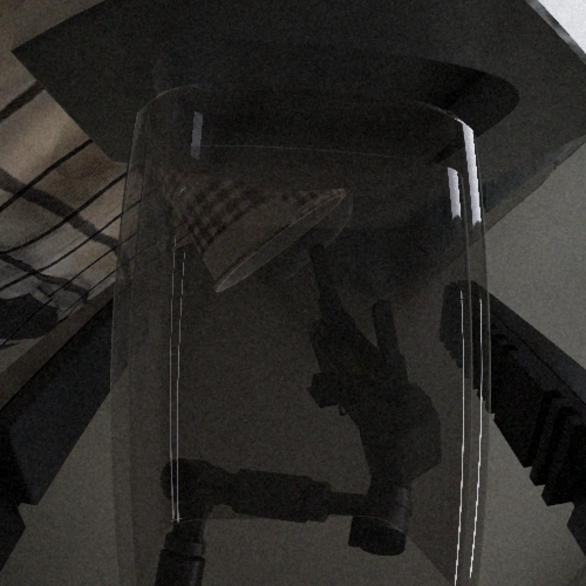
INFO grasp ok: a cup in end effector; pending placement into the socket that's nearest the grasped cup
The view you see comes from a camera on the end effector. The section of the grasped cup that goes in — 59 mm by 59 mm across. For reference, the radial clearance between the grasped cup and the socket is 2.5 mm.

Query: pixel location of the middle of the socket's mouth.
(324, 126)
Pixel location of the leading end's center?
(296, 153)
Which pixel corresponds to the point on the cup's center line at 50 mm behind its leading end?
(292, 409)
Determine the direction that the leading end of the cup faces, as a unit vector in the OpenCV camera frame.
[0.01, -1.00, 0.08]
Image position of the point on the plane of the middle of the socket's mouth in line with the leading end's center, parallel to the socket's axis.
(297, 125)
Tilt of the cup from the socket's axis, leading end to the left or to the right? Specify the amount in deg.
Left, 1°
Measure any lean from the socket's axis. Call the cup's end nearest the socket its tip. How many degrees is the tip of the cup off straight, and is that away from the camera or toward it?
4°, away from the camera
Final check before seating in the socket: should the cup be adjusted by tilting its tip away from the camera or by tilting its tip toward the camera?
It should be adjusted by tilting its tip 4° toward the camera.
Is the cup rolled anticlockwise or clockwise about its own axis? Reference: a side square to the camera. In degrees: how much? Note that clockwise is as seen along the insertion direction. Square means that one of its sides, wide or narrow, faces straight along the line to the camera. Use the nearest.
Clockwise, 7°
